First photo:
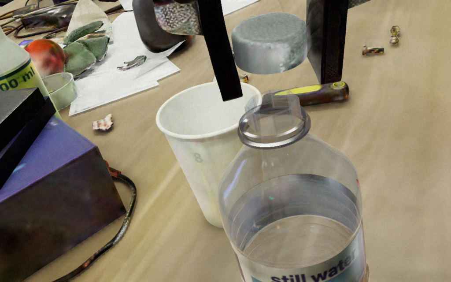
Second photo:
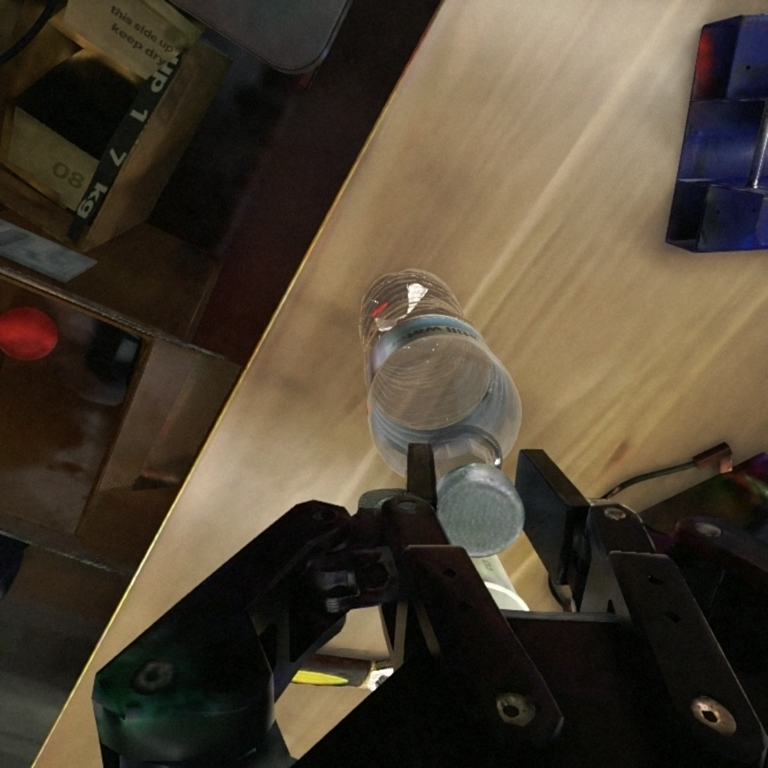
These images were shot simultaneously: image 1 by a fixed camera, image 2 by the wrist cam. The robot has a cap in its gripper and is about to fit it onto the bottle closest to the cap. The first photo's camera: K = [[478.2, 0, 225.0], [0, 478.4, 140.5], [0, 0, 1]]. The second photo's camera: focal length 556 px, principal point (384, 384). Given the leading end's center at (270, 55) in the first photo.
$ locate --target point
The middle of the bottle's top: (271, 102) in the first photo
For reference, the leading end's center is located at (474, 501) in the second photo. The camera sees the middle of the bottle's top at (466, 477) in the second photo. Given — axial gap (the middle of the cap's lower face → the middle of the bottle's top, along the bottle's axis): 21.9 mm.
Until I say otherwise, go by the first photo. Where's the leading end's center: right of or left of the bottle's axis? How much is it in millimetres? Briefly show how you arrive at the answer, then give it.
Leading end at (270, 55), bottle at (271, 102)
Gap along the axis ≈ 21.9 mm
Pushed straight on, it lands at (280, 108)
Its miss has a component of 7.8 px right
Scale that way ≈ 2.62 px/mm
Offset = 7.8 / 2.62 = 3.0 mm
So: 3.0 mm right

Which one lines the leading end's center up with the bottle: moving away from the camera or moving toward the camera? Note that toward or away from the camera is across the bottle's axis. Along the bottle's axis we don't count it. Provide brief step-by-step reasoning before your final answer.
The first photo: leading end at (270, 55), bottle at (271, 102)
The second photo: leading end at (474, 501), bottle at (466, 477)
Let g be the gap along the axis, d the offset away from the first photo's camera, and s the offset to the right in the first photo
s ≈ 3.0 mm
In the first photo it looks 16.2 mm out along the axis: 0.87 g + 0.49 d = 16.2
In the second photo it looks 0.0 mm across the axis (right is positive): -0.45 d - 0.89 s = 0.0
Solving: g = 22.0 mm, d = -5.9 mm
So: away

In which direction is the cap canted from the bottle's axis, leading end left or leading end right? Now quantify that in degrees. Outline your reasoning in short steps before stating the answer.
Leading end at (270, 55)
10 mm back along its center line: (267, 29)
If it were straight, that would be at (266, 28)
The difference has a component of 1.3 px right
At about 2.95 px/mm, that's 1.3 / 2.95 = 0.4 mm
Its back end leans asin(0.4 / 10) = 2° that way, so its leading end points left
So: 2° left

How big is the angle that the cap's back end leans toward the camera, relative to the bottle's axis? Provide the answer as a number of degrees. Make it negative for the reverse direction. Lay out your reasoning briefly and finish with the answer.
If it were straight, the cap would be seen about 66° from end-on
It's seen about 62° from end-on
Its back end leans 66 - 62 = 4° toward the camera, so its leading end points away from the camera
So: 4
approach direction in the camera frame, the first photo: [0.21, 0.81, 0.54]
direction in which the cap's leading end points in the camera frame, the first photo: [0.17, 0.78, 0.60]
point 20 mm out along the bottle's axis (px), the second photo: (478, 514)
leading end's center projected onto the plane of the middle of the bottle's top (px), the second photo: (460, 461)

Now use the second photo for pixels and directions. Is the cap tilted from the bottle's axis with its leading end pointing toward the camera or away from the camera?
away
